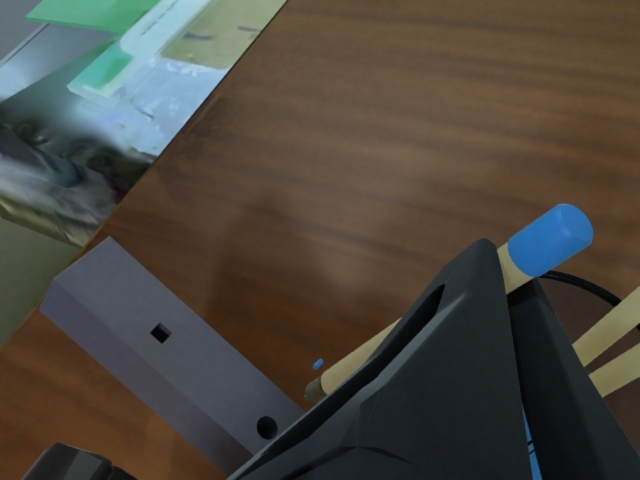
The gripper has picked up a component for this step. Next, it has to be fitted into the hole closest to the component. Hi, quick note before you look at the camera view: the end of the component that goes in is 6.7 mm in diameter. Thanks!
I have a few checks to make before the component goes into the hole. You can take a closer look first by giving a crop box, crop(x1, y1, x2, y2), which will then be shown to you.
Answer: crop(230, 330, 380, 480)
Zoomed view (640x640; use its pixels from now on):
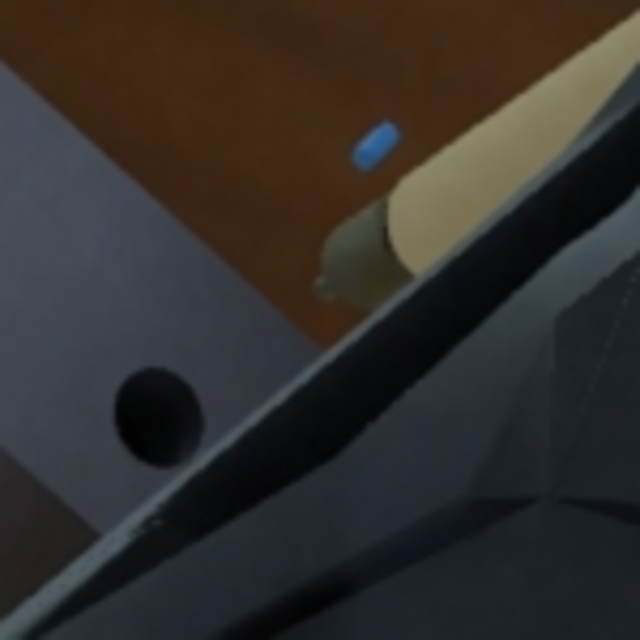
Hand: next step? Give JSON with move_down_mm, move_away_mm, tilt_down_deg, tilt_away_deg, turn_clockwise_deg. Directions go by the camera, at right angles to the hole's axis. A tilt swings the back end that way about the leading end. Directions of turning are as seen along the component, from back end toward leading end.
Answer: {"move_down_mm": 1.4, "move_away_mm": 1.0, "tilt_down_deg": 0, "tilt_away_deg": 6, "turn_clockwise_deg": 0}
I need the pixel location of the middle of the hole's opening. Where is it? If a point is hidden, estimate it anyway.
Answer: (159, 417)
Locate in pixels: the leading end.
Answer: (319, 292)
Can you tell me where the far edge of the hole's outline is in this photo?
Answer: (195, 393)
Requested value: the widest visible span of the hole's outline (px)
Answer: 103
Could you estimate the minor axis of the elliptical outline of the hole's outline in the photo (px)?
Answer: 86
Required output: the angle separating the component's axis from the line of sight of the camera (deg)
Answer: 31
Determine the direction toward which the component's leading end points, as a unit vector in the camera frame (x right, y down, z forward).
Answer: [-0.45, 0.49, 0.75]
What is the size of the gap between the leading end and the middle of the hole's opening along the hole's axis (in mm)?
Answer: 30.4
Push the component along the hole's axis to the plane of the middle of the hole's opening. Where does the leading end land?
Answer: (142, 408)
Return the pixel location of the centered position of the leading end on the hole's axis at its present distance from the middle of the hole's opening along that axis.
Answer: (337, 302)
